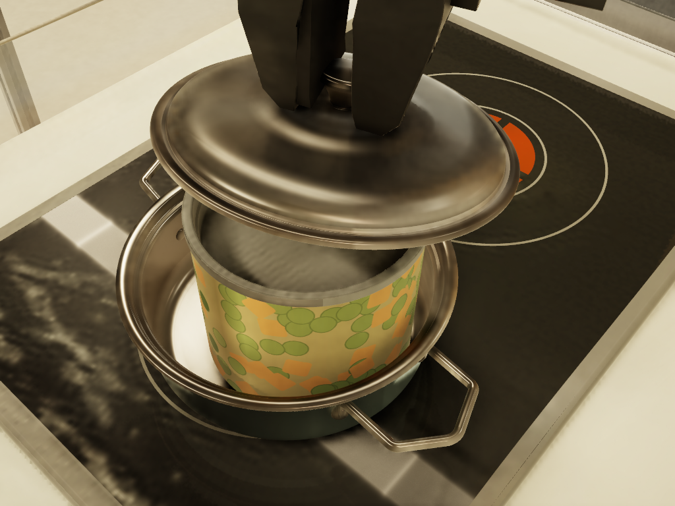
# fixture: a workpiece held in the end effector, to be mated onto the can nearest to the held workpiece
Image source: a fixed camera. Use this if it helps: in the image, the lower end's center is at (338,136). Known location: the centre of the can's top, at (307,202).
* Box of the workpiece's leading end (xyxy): [150, 57, 517, 251]
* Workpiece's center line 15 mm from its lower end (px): (346,80)
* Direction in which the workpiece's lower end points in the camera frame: [-0.13, 0.77, 0.62]
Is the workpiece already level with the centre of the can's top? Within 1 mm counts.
No
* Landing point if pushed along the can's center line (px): (336,195)
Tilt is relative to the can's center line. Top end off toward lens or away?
away
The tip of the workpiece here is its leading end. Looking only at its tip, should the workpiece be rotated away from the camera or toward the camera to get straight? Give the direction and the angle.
Away from the camera, 9.1°
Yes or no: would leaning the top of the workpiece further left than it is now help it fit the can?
yes
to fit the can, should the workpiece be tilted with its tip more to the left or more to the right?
right
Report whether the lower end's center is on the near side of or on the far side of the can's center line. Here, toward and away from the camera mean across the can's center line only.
Far side
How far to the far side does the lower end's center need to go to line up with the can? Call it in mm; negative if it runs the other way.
-2.5
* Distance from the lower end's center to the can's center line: 8.2 mm
